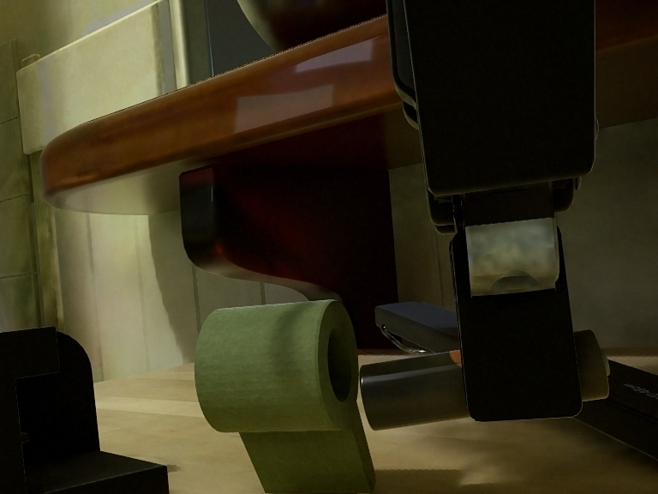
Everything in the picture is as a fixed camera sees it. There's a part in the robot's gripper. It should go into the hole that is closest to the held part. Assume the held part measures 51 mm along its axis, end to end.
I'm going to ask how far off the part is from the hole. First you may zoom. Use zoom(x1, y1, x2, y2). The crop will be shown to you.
zoom(260, 224, 530, 494)
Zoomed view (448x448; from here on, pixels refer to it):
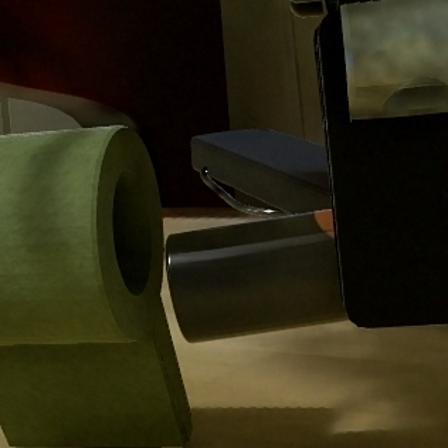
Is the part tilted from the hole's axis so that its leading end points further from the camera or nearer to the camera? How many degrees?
7.5 degrees nearer
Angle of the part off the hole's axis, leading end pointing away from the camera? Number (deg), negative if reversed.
-7.5
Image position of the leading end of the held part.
x=172, y=290
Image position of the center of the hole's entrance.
x=132, y=232
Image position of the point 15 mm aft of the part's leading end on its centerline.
x=286, y=269
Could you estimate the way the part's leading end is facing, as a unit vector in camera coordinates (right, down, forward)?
[-0.96, 0.21, 0.17]
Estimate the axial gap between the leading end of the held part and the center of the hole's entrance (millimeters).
4.8
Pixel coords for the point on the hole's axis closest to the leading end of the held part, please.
x=167, y=230
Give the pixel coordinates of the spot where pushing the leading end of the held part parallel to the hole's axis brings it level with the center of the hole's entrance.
x=137, y=291
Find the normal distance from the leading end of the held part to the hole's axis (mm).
7.7
